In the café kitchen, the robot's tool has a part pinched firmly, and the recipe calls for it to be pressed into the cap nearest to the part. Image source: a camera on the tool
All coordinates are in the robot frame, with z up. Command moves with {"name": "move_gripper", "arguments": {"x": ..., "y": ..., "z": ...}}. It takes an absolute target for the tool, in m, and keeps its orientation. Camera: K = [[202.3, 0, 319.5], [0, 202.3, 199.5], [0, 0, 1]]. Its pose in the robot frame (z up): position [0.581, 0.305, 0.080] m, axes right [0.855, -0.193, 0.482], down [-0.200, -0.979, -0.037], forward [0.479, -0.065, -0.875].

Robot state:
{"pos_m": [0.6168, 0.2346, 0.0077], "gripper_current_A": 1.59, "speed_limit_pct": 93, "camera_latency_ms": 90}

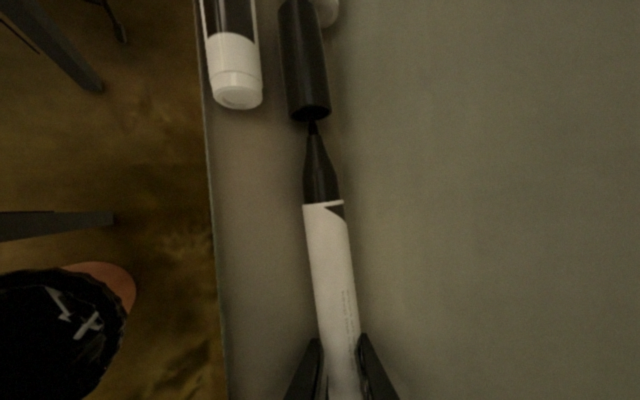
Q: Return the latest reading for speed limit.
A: 93%
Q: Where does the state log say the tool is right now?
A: [0.6168, 0.2346, 0.0077]
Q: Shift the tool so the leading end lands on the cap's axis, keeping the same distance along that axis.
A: {"name": "move_gripper", "arguments": {"x": 0.6152, "y": 0.2347, "z": 0.0101}}
